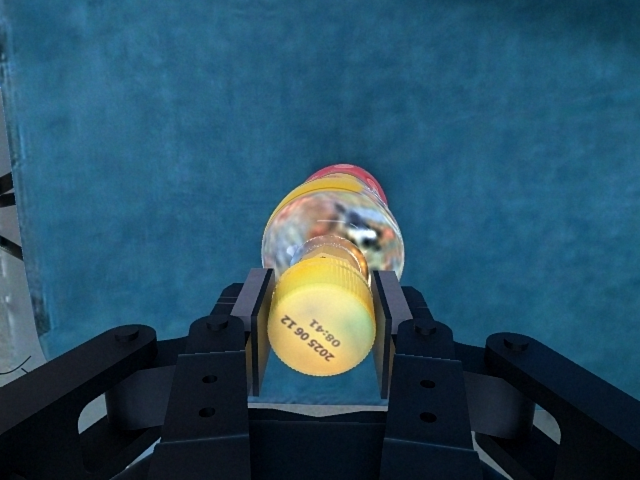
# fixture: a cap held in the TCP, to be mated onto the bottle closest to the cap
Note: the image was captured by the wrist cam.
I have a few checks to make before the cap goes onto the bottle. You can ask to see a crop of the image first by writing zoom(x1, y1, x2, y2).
zoom(200, 180, 420, 400)
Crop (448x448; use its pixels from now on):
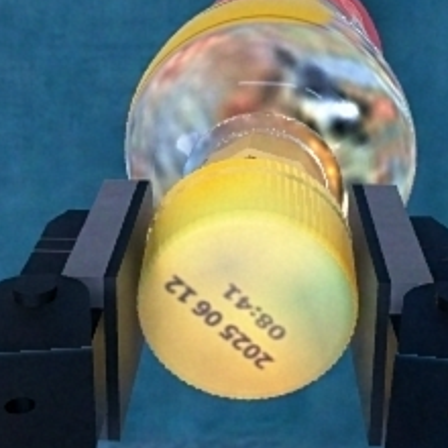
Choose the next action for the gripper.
Swing the cap's rear end 5° left and 11° toward the camera, pivoting on its leading end. Shift the cap 5.0 mm away from the camera. Then guide it straight on.
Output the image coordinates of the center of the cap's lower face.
(249, 250)
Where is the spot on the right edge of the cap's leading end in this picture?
(350, 267)
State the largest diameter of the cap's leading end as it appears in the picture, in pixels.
207 px
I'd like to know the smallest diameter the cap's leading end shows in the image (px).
179 px
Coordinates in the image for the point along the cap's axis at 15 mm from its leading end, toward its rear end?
(247, 307)
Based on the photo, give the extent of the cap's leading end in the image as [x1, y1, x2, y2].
[146, 157, 352, 336]
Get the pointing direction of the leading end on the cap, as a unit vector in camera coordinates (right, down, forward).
[0.02, -0.40, 0.92]
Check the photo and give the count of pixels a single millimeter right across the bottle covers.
5.5
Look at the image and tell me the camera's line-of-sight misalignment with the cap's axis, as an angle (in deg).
30°
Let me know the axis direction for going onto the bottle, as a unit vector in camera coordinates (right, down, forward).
[0.07, -0.20, 0.98]
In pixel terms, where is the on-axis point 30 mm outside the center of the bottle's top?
(245, 271)
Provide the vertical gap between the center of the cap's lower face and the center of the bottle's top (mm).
34.3 mm
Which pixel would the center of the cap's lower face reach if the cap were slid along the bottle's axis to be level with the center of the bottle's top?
(262, 189)
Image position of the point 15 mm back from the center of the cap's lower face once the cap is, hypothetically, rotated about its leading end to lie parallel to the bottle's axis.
(241, 286)
